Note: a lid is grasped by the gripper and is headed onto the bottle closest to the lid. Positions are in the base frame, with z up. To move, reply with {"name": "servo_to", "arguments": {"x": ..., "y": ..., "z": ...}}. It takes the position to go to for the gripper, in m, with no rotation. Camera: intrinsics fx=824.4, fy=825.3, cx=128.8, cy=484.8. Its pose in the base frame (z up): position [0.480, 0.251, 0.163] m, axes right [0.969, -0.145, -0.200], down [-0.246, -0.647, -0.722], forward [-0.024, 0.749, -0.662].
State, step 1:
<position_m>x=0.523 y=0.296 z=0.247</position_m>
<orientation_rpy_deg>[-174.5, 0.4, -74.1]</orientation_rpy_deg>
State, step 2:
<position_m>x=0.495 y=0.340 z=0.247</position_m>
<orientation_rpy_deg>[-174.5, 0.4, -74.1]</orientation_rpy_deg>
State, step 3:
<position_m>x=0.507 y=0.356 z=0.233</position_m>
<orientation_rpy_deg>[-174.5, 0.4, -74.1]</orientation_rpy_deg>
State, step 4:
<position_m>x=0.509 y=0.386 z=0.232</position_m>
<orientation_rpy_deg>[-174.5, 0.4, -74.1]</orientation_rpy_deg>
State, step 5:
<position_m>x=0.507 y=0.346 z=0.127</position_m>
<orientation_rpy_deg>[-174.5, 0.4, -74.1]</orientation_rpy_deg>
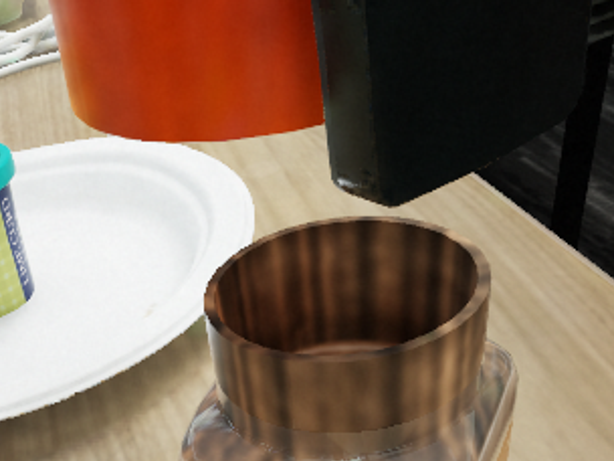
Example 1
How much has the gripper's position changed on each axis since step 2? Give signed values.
x=0.012 y=0.006 z=-0.120
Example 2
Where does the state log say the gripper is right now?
x=0.507 y=0.346 z=0.127
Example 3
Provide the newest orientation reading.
[-174.5, 0.4, -74.1]
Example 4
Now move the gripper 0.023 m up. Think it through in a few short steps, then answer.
Now at x=0.507 y=0.346 z=0.127
Move by x=0.000 y=0.000 z=0.023
x: 0.507 + 0.000 = 0.507
y: 0.346 + 0.000 = 0.346
z: 0.127 + 0.023 = 0.150
Final answer: {"name": "servo_to", "arguments": {"x": 0.507, "y": 0.346, "z": 0.150}}
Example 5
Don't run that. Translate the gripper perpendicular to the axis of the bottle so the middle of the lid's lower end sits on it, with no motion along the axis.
{"name": "servo_to", "arguments": {"x": 0.514, "y": 0.348, "z": 0.127}}
